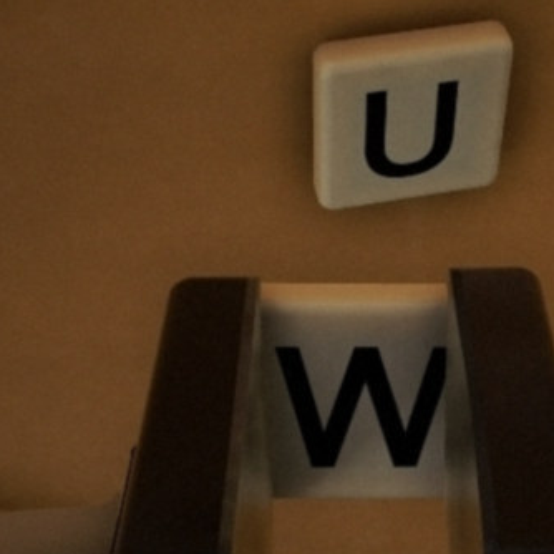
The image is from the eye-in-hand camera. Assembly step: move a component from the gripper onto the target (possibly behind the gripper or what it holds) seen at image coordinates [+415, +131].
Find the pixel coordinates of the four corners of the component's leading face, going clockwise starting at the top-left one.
(243, 278), (478, 279), (467, 475), (249, 476)
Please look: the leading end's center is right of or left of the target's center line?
left
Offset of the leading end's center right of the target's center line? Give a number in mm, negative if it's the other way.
-12
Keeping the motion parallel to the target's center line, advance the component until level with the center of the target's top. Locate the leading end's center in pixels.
(288, 154)
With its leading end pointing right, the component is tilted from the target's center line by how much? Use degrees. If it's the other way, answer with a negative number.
6
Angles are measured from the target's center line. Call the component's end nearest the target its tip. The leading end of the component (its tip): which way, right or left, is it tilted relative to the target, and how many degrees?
Right, 6°
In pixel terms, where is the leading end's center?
(360, 381)
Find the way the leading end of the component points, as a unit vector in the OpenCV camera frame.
[-0.05, -0.48, 0.88]
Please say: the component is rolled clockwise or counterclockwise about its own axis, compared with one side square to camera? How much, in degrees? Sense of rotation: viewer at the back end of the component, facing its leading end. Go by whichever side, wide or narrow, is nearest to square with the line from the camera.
3° clockwise
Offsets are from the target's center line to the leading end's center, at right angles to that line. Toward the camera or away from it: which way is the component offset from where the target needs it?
Toward
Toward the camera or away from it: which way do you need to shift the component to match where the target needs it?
Away
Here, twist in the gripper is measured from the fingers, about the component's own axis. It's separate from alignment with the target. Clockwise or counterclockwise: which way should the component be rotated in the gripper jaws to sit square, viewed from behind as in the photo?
Counterclockwise
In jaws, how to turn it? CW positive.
-2°
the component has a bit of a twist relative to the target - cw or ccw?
cw
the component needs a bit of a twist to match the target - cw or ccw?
ccw
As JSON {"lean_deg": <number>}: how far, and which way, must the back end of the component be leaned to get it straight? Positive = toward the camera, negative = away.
{"lean_deg": -25}
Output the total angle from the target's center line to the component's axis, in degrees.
25
